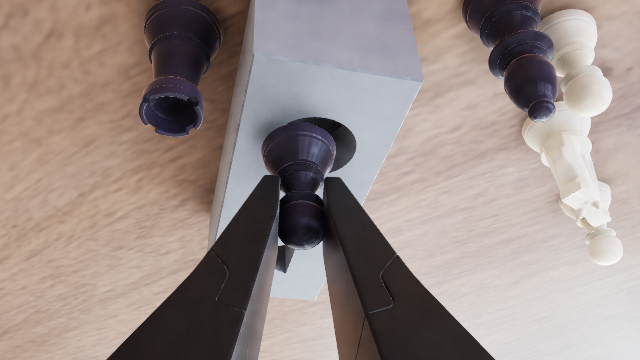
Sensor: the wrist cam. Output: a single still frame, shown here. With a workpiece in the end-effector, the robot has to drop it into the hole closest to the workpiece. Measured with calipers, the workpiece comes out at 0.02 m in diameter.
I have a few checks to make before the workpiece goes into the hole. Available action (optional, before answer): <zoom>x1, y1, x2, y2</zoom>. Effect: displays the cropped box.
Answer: <zoom>190, 80, 420, 310</zoom>
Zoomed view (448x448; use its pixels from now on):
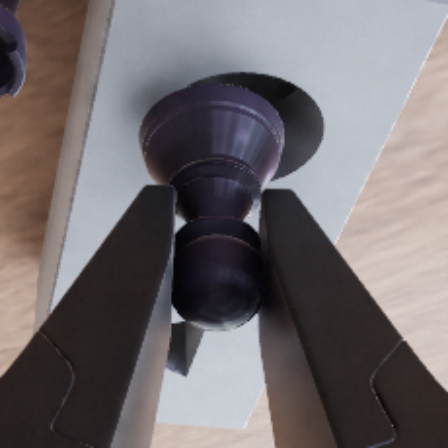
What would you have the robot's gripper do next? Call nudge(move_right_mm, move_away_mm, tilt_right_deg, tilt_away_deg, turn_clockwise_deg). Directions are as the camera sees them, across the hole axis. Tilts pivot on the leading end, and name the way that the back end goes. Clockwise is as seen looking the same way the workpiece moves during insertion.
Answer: nudge(3.9, 3.4, 0, 4, 0)
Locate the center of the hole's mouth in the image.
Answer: x=239, y=132
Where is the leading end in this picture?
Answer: x=211, y=136
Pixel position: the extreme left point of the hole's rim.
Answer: x=154, y=135
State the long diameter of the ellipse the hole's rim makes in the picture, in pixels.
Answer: 170 px
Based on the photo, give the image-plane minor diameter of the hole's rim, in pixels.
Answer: 114 px
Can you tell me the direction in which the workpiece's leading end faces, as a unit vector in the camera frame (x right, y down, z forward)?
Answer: [-0.05, -0.73, 0.68]
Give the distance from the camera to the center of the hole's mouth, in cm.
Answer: 17.2 cm
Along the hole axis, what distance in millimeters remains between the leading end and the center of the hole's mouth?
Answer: 4 mm
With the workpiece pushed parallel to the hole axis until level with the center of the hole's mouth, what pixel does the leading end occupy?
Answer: x=211, y=117
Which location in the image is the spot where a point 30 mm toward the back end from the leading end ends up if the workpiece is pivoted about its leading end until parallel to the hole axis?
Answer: x=217, y=320
